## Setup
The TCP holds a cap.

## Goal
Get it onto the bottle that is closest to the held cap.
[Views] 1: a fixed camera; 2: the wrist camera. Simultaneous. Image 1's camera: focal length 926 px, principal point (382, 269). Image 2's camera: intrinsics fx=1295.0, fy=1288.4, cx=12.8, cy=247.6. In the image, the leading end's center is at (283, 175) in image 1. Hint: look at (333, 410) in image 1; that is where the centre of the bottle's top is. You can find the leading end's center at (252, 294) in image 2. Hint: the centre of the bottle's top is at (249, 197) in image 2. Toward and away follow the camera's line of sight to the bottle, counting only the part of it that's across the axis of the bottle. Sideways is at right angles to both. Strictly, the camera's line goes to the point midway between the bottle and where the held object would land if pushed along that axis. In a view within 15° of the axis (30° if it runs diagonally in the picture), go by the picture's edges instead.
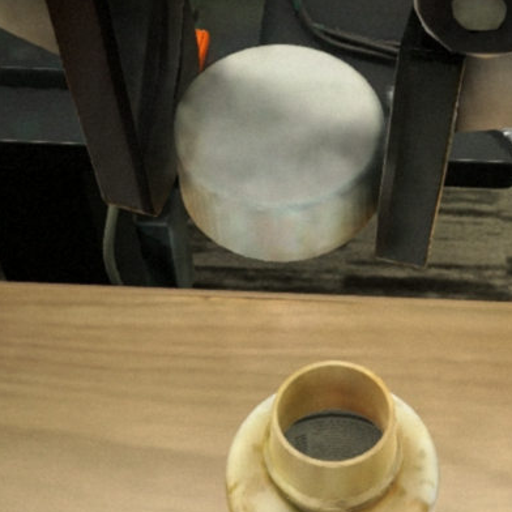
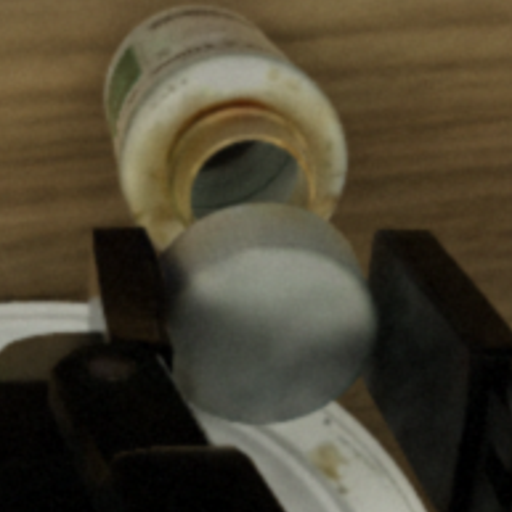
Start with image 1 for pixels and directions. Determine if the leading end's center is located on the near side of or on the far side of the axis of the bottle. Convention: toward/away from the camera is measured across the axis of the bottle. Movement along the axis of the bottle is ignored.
Far side
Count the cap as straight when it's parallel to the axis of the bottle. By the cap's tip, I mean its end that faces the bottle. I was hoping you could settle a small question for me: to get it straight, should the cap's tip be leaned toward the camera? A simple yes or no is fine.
Yes
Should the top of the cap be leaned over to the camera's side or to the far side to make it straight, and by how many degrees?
To the far side, 11.5 degrees.
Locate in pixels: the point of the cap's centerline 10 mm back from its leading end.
(280, 130)
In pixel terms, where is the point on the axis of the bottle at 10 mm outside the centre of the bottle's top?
(333, 378)
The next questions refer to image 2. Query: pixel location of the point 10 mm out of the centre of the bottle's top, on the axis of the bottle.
(258, 213)
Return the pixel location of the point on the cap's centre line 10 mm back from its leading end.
(267, 335)
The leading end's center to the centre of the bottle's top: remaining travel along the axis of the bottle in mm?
54 mm
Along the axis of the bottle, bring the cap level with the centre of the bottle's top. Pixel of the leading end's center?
(205, 186)
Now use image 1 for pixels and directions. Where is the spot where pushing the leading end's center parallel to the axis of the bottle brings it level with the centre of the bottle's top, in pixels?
(295, 394)
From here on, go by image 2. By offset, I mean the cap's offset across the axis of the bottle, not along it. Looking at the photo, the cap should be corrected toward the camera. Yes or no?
No
